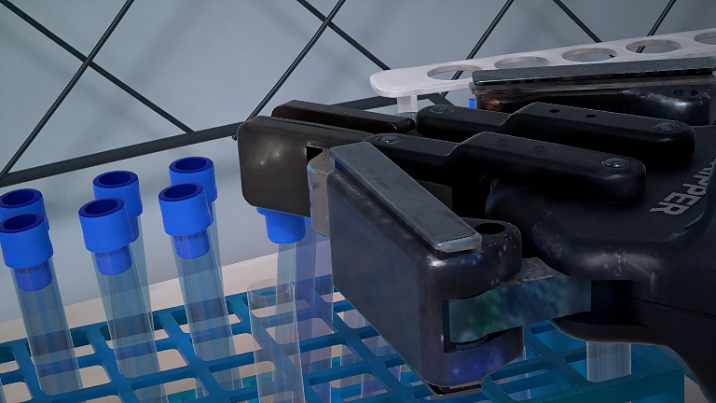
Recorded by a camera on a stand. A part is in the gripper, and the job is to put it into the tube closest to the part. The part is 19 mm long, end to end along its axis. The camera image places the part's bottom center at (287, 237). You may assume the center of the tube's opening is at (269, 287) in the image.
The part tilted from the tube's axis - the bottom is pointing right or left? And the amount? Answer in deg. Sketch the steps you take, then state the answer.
Bottom at (287, 237)
10 mm back along its center line: (282, 199)
If it were straight, that would be at (284, 199)
The difference has a component of 1.3 px left
At about 4.04 px/mm, that's 1.3 / 4.04 = 0.3 mm
Its upper end leans asin(0.3 / 10) = 2° that way, so its bottom points right
So: Right, 2°

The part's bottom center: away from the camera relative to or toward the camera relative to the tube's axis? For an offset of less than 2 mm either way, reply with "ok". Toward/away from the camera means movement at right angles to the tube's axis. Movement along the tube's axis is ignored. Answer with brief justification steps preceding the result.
Bottom at (287, 237), tube at (269, 287)
Gap along the axis ≈ 12.6 mm
Pushed straight in, it lands at (292, 283)
Its miss has a component of 1.8 px away from the camera
Scale that way ≈ 1.53 px/mm
Offset = 1.8 / 1.53 = 1.2 mm
So: ok

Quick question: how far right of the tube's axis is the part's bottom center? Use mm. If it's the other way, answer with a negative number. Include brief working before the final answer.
Bottom at (287, 237), tube at (269, 287)
Gap along the axis ≈ 12.6 mm
Pushed straight in, it lands at (292, 283)
Its miss has a component of 22.7 px right
Scale that way ≈ 3.97 px/mm
Offset = 22.7 / 3.97 = 5.7 mm
So: 5.7

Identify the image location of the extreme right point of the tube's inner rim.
(289, 285)

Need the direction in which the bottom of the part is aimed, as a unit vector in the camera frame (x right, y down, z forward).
[0.11, 0.93, 0.34]

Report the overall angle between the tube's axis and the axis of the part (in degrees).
2°
